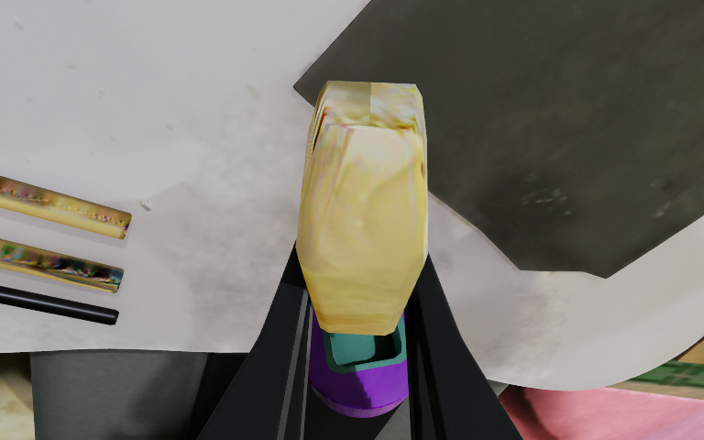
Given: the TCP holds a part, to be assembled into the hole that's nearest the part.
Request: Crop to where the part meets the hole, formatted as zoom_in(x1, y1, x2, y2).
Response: zoom_in(250, 100, 570, 420)
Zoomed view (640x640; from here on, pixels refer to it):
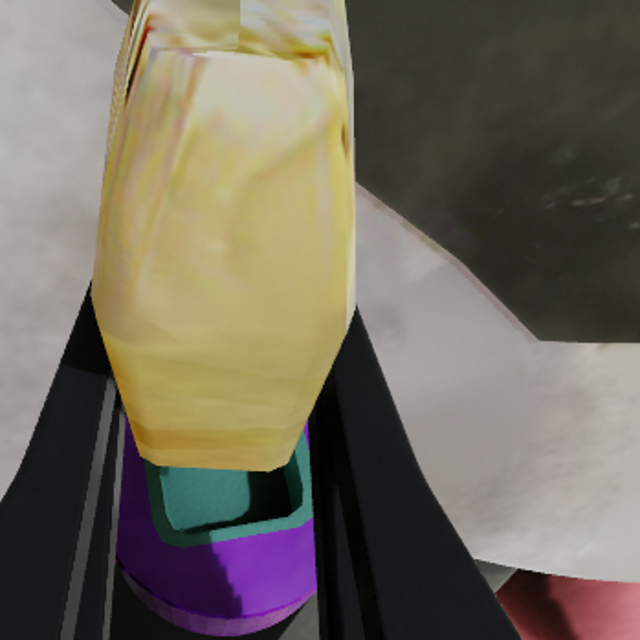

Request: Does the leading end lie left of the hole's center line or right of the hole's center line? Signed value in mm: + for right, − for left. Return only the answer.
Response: -3

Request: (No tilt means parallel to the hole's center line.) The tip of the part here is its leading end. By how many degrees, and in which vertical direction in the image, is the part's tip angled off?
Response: 3° up

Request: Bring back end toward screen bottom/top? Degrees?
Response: Toward screen top, 3°

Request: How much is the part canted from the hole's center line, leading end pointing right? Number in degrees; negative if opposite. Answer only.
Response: 0

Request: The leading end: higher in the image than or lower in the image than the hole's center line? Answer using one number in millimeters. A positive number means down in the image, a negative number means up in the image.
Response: -4

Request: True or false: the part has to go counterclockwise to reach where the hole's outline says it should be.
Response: True.

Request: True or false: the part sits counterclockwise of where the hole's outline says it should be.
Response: False.

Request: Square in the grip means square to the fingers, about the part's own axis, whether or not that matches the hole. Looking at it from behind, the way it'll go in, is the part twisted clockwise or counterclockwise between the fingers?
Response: clockwise

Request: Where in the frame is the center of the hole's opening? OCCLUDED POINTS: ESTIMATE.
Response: (228, 468)

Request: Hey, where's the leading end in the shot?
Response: (216, 405)

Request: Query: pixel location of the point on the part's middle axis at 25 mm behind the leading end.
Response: (218, 366)

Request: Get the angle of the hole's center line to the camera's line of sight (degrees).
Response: 13

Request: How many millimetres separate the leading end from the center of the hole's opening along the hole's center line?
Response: Hard to tell when looking along the axis: probably 15 to 36 mm. A side view would help.

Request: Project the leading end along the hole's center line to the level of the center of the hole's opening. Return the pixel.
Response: (213, 450)
